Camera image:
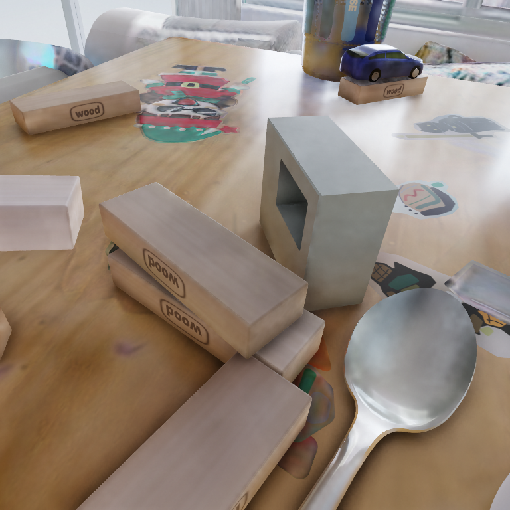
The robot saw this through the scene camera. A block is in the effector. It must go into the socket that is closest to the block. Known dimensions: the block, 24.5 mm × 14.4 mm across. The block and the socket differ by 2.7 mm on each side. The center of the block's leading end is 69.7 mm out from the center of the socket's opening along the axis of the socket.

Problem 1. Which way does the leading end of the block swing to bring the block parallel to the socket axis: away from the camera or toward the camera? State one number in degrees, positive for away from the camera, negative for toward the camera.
0
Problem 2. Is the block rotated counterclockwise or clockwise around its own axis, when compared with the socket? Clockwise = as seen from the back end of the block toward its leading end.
Counterclockwise
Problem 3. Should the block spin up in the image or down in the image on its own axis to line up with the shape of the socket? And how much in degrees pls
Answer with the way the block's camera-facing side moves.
9° down
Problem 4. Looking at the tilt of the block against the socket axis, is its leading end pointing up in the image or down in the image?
Down
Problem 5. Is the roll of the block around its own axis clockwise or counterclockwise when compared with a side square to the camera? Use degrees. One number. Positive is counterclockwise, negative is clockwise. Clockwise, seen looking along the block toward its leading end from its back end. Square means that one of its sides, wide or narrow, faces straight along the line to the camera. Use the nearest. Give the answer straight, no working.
-25
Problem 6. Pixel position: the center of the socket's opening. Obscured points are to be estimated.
(290, 203)
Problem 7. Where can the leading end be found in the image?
(77, 210)
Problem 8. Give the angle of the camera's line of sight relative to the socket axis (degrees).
72
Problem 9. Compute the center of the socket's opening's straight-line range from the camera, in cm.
14.3 cm
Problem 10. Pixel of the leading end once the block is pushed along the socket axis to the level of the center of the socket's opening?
(288, 194)
